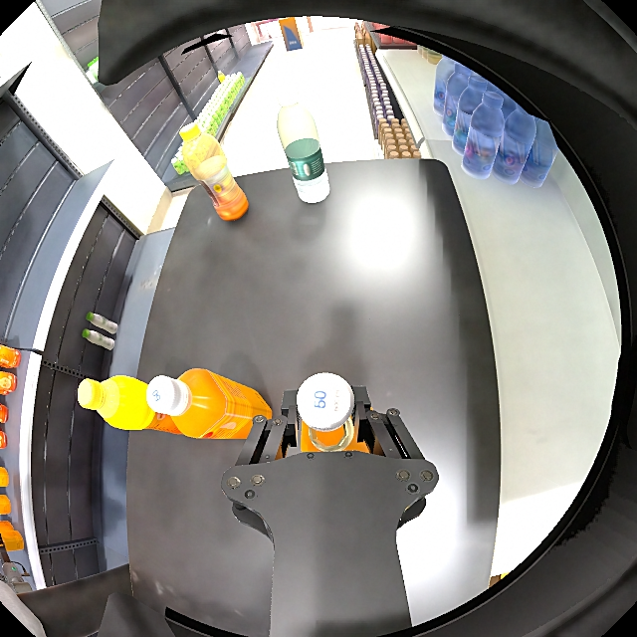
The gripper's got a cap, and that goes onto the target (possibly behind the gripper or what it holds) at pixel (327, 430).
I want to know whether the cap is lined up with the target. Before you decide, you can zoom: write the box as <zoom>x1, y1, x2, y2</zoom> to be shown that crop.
<zoom>240, 330, 390, 480</zoom>
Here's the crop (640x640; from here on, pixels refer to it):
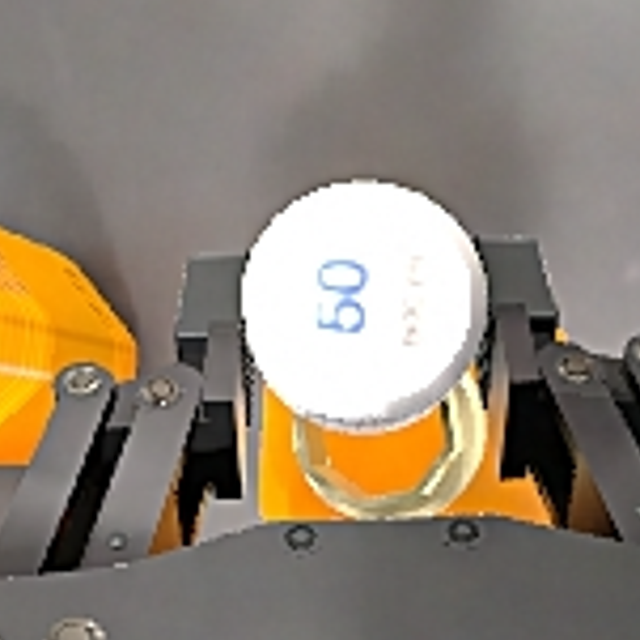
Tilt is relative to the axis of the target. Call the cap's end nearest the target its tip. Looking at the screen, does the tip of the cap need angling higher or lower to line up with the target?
Higher
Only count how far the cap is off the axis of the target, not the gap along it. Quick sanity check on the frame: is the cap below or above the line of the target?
Above
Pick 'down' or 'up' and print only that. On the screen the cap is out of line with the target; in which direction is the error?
up
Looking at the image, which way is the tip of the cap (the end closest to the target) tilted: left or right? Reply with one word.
left
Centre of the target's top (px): [373, 428]
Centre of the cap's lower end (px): [362, 322]
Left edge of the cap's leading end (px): [250, 320]
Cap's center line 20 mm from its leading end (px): [364, 298]
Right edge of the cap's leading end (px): [475, 322]
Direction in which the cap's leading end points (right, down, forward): [0.01, 0.44, 0.90]
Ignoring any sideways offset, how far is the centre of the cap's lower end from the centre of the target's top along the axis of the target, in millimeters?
Hard to tell from nearly end-on: about 7 to 28 mm. A look from the side would settle it.
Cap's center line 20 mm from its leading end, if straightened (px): [339, 308]
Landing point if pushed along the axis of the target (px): [381, 333]
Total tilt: 10°
